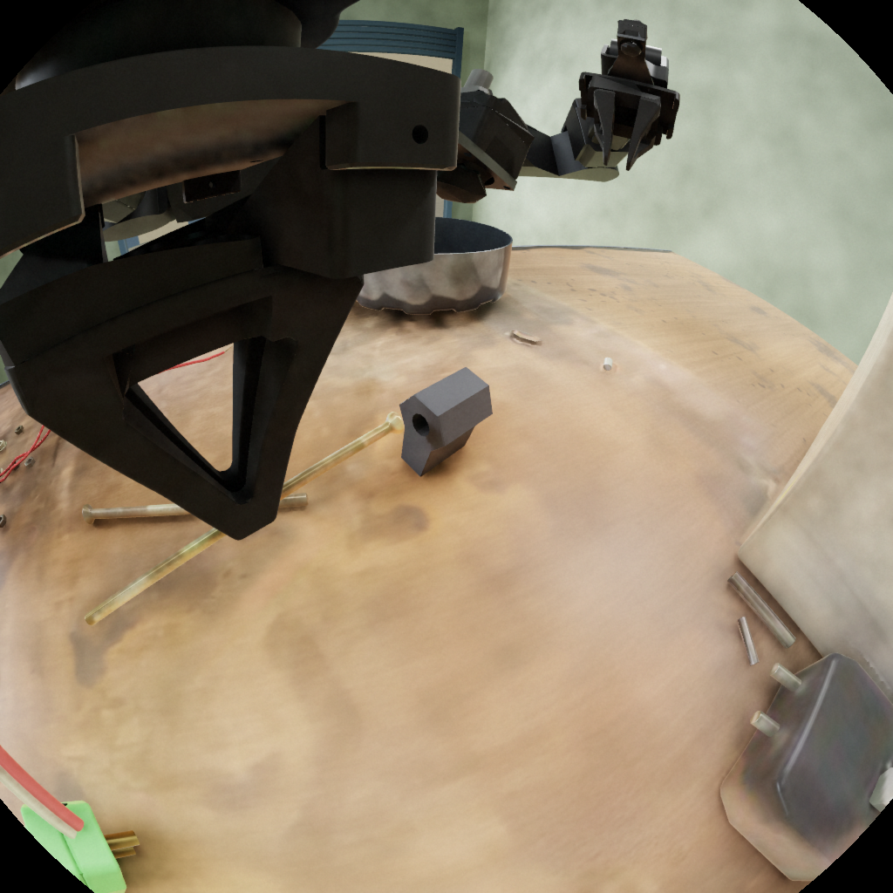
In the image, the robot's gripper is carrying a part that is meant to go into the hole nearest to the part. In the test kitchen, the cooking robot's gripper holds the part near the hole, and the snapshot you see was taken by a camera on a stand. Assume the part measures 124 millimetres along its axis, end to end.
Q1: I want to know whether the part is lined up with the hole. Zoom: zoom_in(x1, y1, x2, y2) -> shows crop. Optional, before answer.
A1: zoom_in(300, 320, 450, 470)
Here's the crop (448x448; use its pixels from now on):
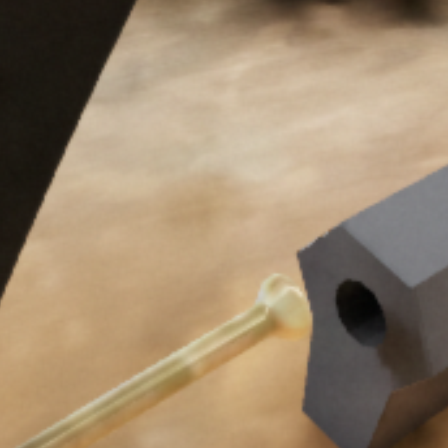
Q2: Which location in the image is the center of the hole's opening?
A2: (360, 313)
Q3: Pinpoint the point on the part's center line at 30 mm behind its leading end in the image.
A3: (77, 432)
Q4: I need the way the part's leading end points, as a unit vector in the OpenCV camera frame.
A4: [0.71, -0.48, 0.51]
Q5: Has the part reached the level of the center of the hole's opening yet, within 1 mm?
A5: No
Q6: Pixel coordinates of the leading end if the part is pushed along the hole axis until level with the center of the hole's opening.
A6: (351, 269)
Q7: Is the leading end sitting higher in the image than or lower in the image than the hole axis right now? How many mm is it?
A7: Higher, 5.2 mm
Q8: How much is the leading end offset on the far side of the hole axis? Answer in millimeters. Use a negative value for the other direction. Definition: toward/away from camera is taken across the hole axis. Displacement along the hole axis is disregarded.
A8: -3.4
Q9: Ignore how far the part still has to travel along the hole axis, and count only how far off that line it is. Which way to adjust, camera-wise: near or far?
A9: Far.
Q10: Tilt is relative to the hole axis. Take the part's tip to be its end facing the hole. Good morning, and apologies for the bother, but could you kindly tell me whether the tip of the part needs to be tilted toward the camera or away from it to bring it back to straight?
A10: Away
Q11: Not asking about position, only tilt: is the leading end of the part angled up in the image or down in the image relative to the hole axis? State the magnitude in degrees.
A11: 0.0°
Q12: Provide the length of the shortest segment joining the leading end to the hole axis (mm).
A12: 6.2 mm
